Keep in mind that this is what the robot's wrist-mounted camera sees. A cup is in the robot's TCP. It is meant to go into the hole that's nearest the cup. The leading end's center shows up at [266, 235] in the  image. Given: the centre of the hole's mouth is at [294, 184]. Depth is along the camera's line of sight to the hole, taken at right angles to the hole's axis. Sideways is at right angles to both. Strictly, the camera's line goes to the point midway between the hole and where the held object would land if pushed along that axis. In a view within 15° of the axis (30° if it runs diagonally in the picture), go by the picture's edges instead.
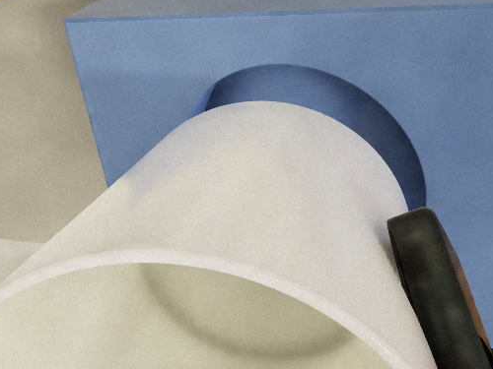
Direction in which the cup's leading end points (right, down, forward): [0.16, -0.30, 0.94]
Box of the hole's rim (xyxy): [178, 63, 426, 288]

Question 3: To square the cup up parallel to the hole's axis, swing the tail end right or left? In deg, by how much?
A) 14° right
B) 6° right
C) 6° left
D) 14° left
C
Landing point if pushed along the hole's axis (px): [304, 175]
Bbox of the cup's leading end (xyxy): [130, 99, 411, 357]
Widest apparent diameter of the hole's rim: 260 px
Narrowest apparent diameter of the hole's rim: 208 px

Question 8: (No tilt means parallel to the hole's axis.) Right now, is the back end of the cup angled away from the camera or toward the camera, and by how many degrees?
Toward the camera, 15 degrees

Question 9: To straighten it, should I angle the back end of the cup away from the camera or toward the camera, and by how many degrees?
Away from the camera, 15 degrees
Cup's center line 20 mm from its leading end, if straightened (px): [233, 289]
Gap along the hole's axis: 2.87 cm
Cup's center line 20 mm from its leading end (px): [253, 278]
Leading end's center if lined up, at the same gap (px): [256, 245]
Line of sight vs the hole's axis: 36°

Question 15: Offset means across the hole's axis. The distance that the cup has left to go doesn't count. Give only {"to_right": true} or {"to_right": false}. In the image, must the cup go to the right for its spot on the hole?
{"to_right": false}

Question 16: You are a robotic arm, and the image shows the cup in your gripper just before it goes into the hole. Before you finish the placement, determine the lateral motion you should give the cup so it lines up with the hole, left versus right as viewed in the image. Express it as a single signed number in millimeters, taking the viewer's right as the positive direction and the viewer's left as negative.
-0.8 mm

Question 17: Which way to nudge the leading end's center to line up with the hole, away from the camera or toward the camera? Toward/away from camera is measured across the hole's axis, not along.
Away

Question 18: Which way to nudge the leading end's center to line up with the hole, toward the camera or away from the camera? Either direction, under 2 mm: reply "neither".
Away
